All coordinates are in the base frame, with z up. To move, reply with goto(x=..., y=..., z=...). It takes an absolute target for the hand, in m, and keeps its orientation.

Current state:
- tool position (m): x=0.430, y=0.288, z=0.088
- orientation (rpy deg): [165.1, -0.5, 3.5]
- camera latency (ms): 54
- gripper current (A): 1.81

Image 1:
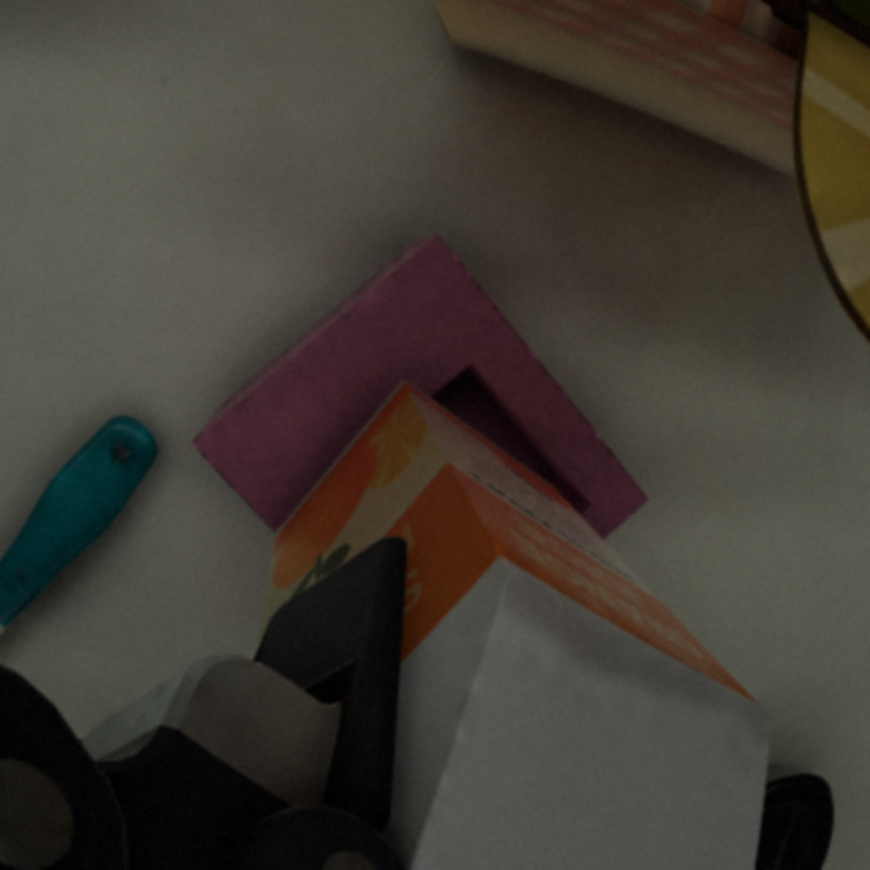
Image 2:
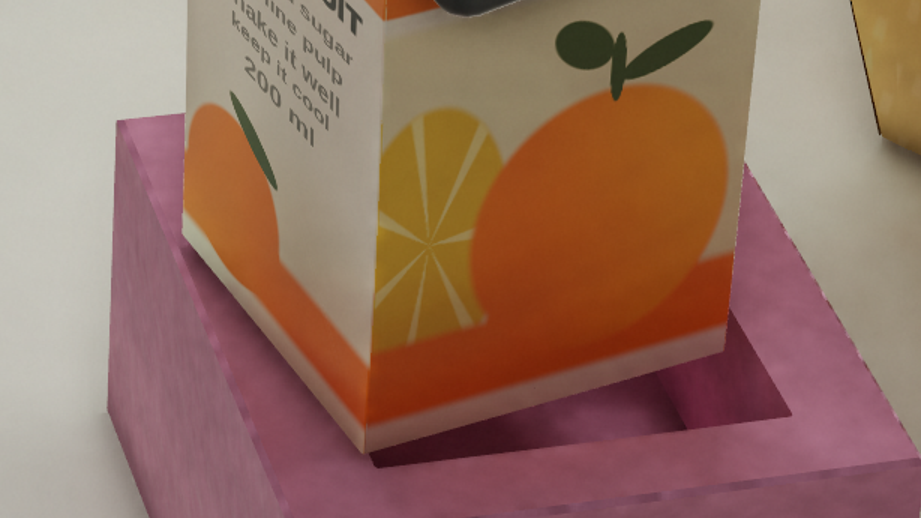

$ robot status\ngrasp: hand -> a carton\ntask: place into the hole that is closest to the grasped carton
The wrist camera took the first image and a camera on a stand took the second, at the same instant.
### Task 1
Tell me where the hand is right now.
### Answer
x=0.430, y=0.288, z=0.088
